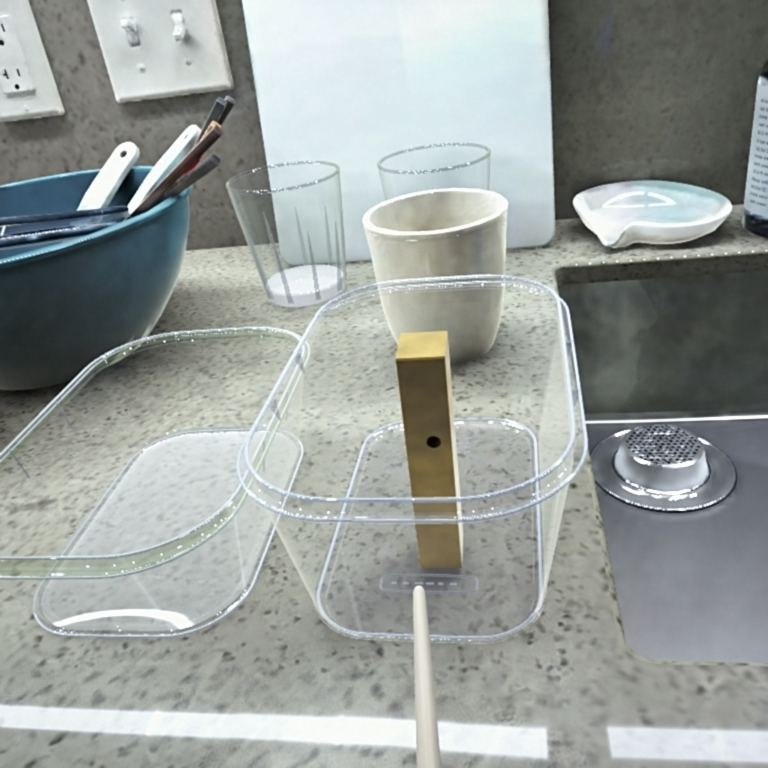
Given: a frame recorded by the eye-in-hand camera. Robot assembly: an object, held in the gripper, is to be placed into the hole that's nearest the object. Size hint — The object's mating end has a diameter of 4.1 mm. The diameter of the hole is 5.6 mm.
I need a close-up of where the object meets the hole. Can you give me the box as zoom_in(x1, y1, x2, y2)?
zoom_in(240, 360, 550, 670)
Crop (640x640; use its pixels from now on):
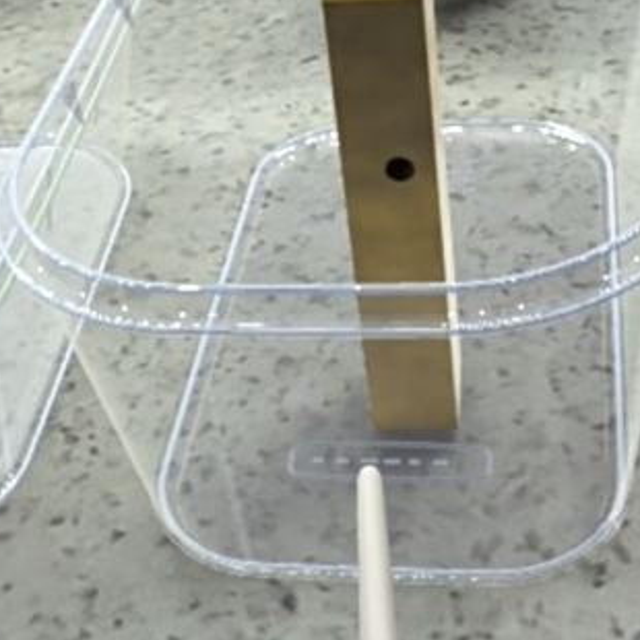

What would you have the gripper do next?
Tilt the object's rear end 6° left and 5° away from the camera, pivoting on its leading end. Shift the object 0.1 cm away from the camera. Then slide it straight in.
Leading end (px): (369, 471)
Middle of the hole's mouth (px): (399, 169)
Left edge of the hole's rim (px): (384, 167)
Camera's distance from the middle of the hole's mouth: 28.7 cm
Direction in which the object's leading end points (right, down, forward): [0.00, -0.43, 0.90]
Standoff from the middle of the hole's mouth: 7.8 cm
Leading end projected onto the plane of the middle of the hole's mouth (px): (399, 165)
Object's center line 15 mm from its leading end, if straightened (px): (360, 552)
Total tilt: 8°
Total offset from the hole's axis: 0.1 cm
